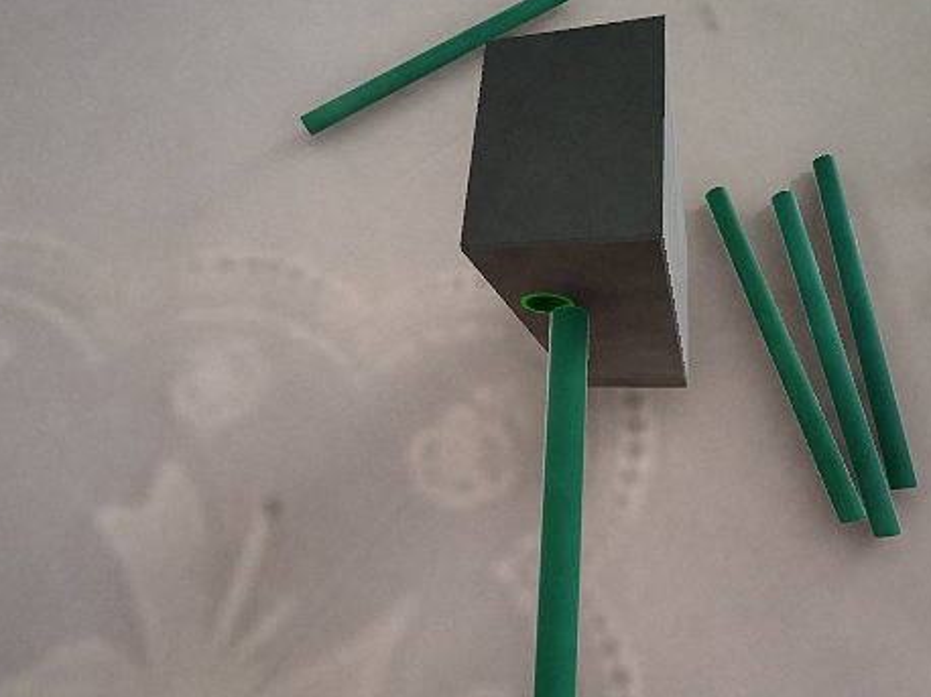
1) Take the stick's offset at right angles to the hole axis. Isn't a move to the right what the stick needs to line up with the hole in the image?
No

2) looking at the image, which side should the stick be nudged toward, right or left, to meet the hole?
left

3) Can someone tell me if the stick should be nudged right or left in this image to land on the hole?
It should be nudged left.

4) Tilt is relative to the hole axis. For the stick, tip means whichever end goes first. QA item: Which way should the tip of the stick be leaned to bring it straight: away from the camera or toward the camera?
The tip should be leaned 4.7° away from the camera.

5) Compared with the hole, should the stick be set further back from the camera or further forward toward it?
Further back

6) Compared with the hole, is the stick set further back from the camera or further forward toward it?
Further forward
